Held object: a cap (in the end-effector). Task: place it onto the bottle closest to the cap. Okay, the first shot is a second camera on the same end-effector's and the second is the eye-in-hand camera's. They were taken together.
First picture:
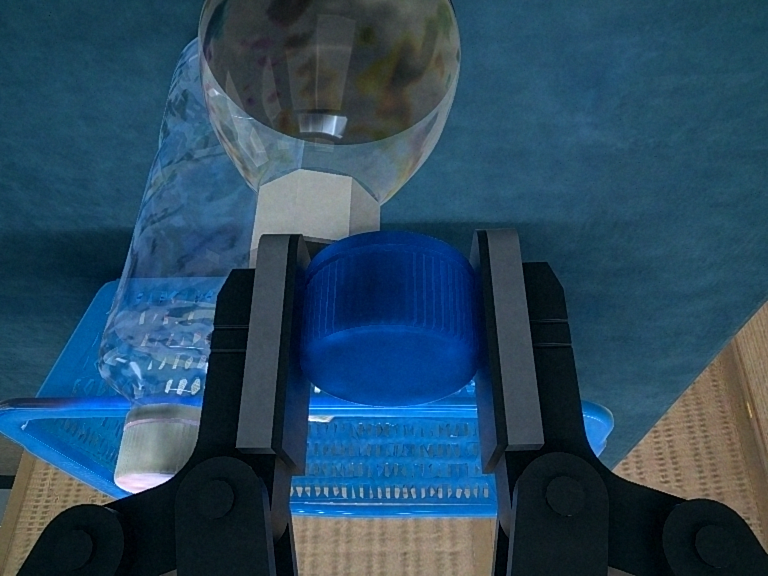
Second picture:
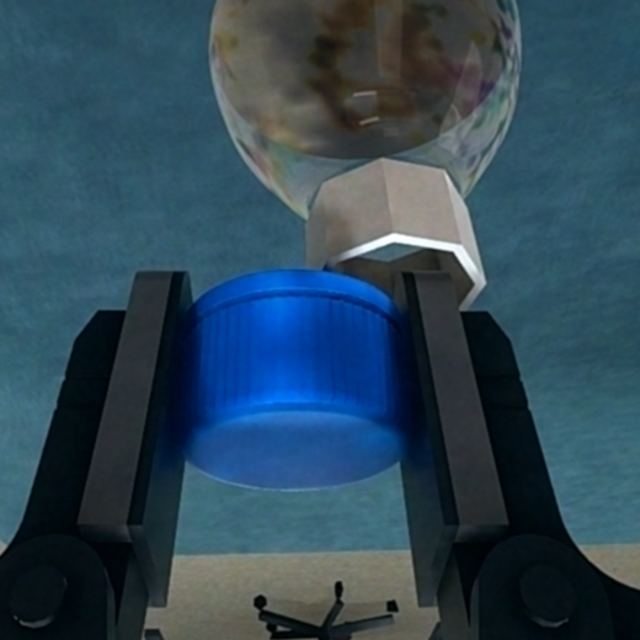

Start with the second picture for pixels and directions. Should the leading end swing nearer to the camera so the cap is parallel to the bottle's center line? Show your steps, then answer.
Leading end at (293, 329)
10 mm back along its center line: (293, 395)
If it were straight, that would be at (294, 392)
The difference has a component of 2.8 px further from the camera
At about 3.85 px/mm, that's 2.8 / 3.85 = 0.7 mm
Its tail end leans asin(0.7 / 10) = 4° that way, so its leading end points nearer to the camera
=> No
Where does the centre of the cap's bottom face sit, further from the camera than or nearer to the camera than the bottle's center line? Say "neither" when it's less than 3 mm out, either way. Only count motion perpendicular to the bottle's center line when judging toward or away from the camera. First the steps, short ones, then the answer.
The second picture: leading end at (293, 329), bottle at (395, 291)
The first picture: leading end at (390, 283), bottle at (312, 272)
Let g be the gap along the axis, d the offset away from the second picture's camera, and s the offset to the right in the second picture
s ≈ -15.0 mm
In the second picture it looks 3.3 mm out along the axis: 0.81 g + 0.59 d + 0.05 s = 3.3
In the first picture it looks 0.7 mm out along the axis: 0.85 g - 0.5 d + 0.15 s = 0.7
Solving: g = 4.2 mm, d = 1.2 mm
=> neither
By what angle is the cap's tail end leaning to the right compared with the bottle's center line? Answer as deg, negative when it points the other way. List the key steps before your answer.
Leading end at (293, 329)
10 mm back along its center line: (293, 395)
If it were straight, that would be at (294, 392)
The difference has a component of 1.2 px to the left
At about 7.54 px/mm, that's 1.2 / 7.54 = 0.2 mm
Its tail end leans asin(0.2 / 10) = 1° that way, so its leading end points to the right
=> -1
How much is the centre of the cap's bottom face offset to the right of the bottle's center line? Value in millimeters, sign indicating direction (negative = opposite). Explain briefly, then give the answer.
Leading end at (293, 329), bottle at (395, 291)
Gap along the axis ≈ 4.2 mm
Pushed straight on, it lands at (292, 304)
Its miss has a component of 104.0 px to the left
Scale that way ≈ 6.94 px/mm
Offset = 104.0 / 6.94 = 15.0 mm
=> -15.0
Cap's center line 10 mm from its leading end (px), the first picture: (389, 331)
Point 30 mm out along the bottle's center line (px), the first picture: (298, 427)
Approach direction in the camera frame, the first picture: [0.02, -0.86, 0.51]
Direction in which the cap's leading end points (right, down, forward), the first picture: [0.01, -0.82, 0.57]
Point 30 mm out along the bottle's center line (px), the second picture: (426, 502)
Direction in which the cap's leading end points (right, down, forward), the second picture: [-0.01, -0.77, 0.64]
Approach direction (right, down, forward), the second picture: [-0.02, -0.72, 0.69]
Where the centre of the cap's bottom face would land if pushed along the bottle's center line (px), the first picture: (390, 264)
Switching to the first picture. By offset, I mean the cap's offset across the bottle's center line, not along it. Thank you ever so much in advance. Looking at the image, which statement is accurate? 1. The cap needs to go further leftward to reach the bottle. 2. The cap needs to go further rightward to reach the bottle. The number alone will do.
1
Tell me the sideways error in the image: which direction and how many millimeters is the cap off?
Right, 14.4 mm
